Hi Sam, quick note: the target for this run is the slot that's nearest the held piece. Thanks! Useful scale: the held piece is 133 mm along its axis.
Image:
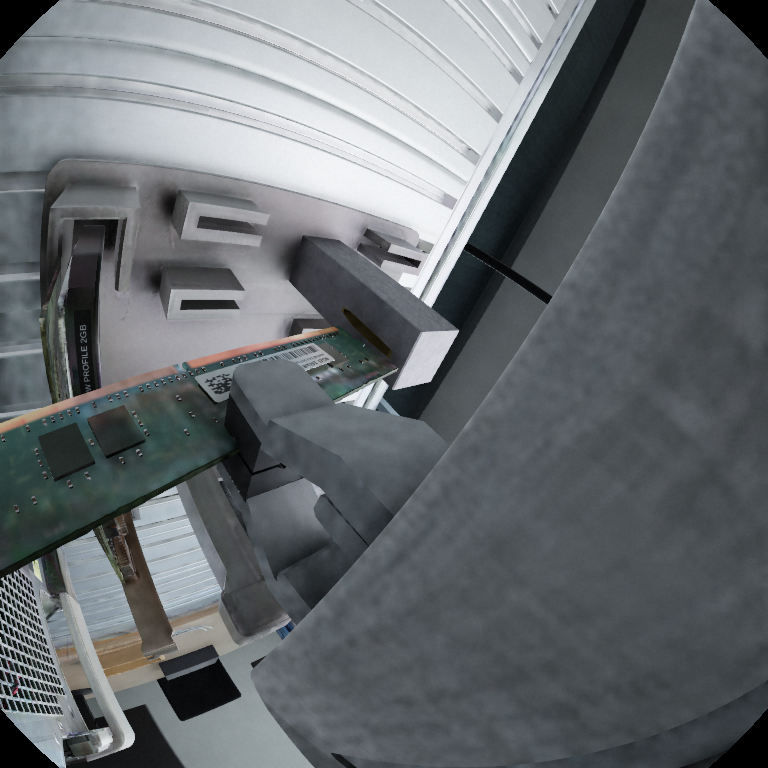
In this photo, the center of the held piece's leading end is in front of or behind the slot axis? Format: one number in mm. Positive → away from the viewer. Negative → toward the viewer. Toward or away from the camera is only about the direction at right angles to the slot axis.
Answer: -6.8
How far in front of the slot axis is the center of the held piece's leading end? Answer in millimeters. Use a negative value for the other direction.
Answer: 6.8
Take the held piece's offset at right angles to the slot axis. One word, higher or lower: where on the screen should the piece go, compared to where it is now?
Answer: higher
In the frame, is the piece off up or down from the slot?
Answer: down
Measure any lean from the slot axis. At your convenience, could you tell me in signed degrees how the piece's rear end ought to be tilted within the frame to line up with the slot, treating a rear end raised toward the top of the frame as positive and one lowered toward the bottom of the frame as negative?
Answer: +7°
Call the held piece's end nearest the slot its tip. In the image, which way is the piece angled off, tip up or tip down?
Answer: Tip up
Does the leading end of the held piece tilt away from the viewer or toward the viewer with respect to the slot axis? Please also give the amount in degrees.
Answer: 16° away
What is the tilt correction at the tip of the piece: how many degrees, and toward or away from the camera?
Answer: 16° toward the camera
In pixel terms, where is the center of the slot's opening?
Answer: (364, 330)
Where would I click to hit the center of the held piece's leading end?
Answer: (366, 347)
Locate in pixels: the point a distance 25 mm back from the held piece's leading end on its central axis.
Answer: (328, 360)
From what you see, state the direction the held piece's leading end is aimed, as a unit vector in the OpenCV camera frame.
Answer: [0.48, -0.26, 0.84]
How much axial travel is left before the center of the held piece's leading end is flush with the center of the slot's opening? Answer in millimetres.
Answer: 5.5 mm
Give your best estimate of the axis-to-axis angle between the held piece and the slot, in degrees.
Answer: 17
